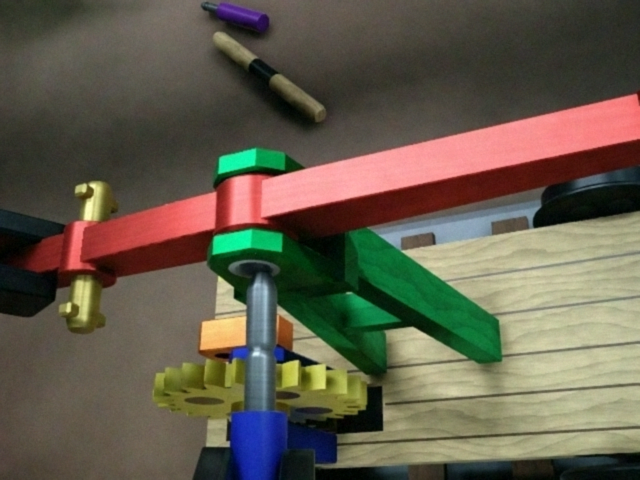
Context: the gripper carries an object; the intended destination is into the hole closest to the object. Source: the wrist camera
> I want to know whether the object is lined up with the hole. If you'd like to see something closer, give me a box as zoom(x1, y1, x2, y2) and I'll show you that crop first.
zoom(190, 220, 380, 410)
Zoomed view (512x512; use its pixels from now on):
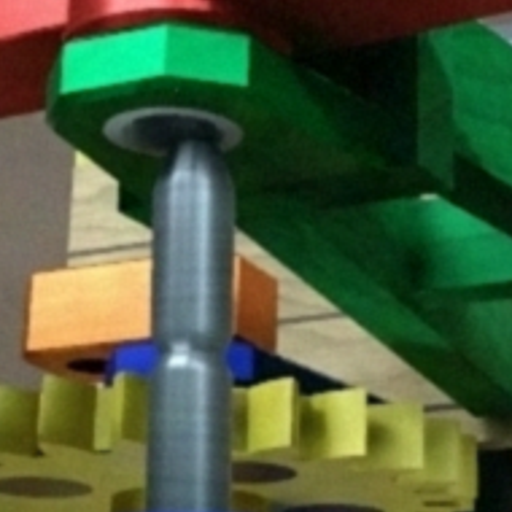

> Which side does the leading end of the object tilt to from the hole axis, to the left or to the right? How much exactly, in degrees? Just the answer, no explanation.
1 degree left

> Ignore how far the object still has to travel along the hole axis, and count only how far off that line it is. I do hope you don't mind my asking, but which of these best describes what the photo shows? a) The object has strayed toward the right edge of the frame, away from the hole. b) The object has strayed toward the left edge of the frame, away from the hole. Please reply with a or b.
a

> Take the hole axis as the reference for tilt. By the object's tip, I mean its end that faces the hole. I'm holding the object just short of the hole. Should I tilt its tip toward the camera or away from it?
Away from the camera.

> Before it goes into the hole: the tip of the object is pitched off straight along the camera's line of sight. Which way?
Toward the lens

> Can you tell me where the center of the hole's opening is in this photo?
(173, 131)

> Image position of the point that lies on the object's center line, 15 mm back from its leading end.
(191, 320)

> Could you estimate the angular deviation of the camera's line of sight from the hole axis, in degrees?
69

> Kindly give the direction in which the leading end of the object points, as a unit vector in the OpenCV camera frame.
[0.00, -0.96, 0.29]

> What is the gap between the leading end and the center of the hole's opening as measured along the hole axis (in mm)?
1.2

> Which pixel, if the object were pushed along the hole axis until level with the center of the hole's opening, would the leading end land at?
(195, 133)

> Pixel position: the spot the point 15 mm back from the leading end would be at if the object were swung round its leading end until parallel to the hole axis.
(188, 316)
